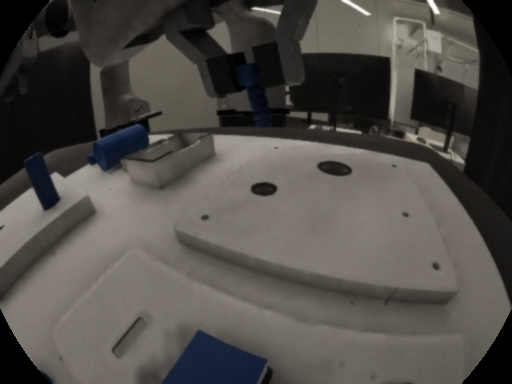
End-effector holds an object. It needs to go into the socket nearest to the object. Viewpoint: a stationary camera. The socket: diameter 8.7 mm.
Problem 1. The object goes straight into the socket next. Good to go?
Not yet. Tilt the object's top 10 degrees to the right and 6 degrees further from the camera, pivoting on its leading end. Shift the object 1.2 mm to the left and 7.4 mm nearer to the camera. Then guide it straight in.
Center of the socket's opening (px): (263, 188)
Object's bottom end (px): (264, 125)
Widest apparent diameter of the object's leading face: 18 px
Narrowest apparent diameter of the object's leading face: 5 px
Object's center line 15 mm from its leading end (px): (257, 93)
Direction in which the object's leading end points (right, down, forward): [0.22, 0.78, 0.58]
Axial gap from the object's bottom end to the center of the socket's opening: 28.8 mm
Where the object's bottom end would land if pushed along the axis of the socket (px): (266, 181)
